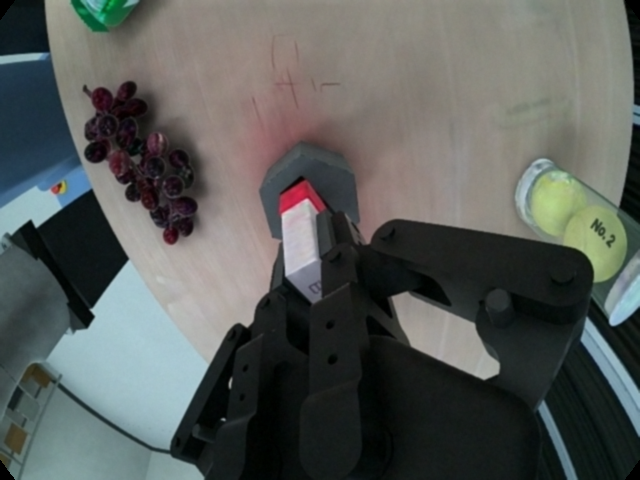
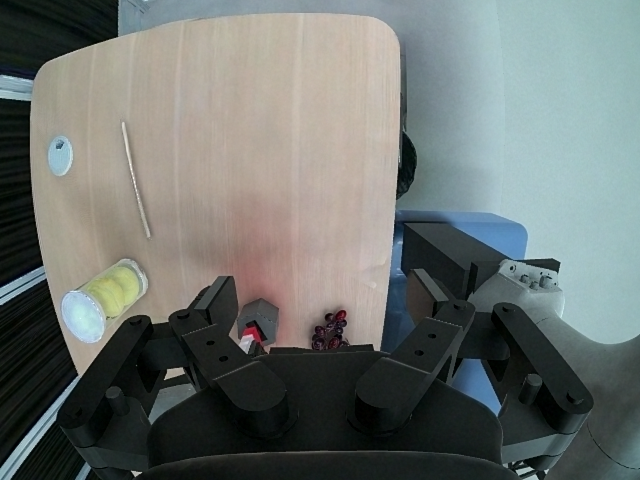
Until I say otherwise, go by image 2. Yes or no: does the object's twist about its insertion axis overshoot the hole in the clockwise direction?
Yes
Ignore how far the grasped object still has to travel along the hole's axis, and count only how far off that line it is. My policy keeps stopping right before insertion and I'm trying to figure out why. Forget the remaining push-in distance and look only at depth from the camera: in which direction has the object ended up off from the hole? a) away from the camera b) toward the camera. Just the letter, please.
a
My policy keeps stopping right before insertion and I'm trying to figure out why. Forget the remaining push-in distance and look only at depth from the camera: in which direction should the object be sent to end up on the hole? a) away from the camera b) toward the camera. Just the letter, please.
b
